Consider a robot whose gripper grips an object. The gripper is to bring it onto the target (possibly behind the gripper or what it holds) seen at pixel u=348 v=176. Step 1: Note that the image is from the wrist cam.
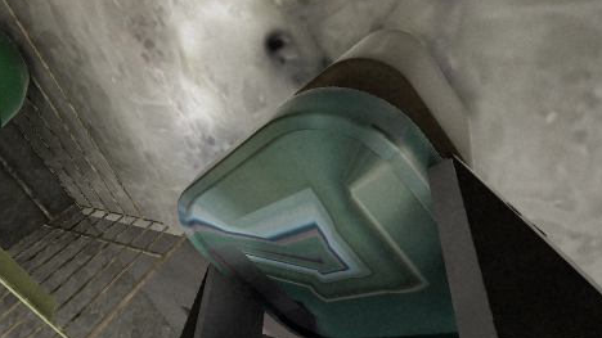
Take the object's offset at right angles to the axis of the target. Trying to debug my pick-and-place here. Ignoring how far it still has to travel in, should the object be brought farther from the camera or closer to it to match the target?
Farther

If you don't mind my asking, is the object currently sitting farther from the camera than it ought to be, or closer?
closer

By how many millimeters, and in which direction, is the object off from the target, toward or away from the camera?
4.6 mm toward the camera

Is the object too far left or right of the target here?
right

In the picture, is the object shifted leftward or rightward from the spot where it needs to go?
It's shifted rightward.

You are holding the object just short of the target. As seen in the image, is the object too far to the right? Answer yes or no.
Yes
